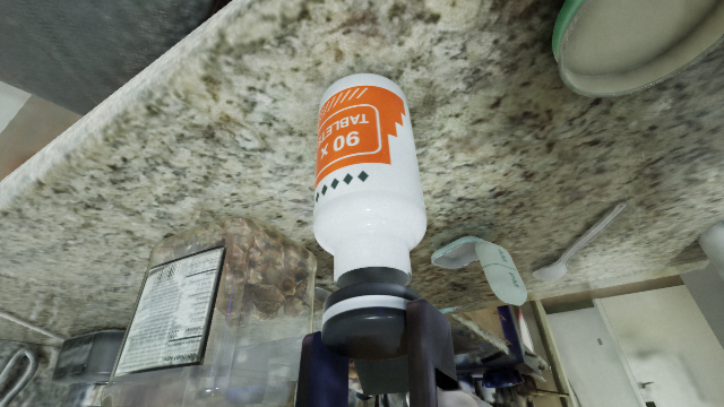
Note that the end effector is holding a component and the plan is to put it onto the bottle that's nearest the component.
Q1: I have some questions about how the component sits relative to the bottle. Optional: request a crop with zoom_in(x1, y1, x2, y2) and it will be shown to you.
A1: zoom_in(310, 230, 470, 390)
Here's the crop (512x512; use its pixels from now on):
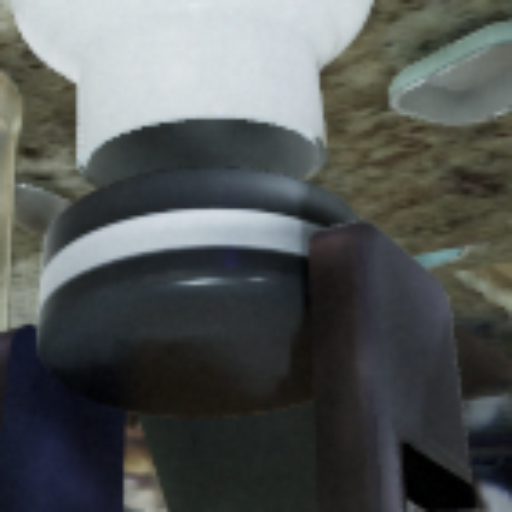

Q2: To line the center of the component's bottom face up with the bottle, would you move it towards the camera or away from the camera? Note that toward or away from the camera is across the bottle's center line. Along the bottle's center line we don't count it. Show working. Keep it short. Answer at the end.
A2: Leading end at (204, 247), bottle at (202, 163)
Gap along the axis ≈ 9.5 mm
Pushed straight on, it lands at (200, 175)
Its miss has a component of 11.2 px away from the camera
Scale that way ≈ 2.76 px/mm
Offset = 11.2 / 2.76 = 4.1 mm
So: Towards

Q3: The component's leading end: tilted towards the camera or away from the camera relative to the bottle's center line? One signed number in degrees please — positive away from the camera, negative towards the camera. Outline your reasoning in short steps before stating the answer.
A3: Leading end at (204, 247)
10 mm back along its center line: (207, 326)
If it were straight, that would be at (209, 331)
The difference has a component of 3.4 px towards the camera
At about 1.94 px/mm, that's 3.4 / 1.94 = 1.8 mm
Its tail end leans asin(1.8 / 10) = 10° that way, so its leading end points away from the camera
So: 10
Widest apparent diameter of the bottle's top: 251 px
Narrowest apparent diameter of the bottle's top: 90 px
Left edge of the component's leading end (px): (44, 253)
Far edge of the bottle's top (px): (204, 204)
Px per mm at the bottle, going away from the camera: 2.8
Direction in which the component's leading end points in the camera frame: [-0.02, -0.72, 0.69]
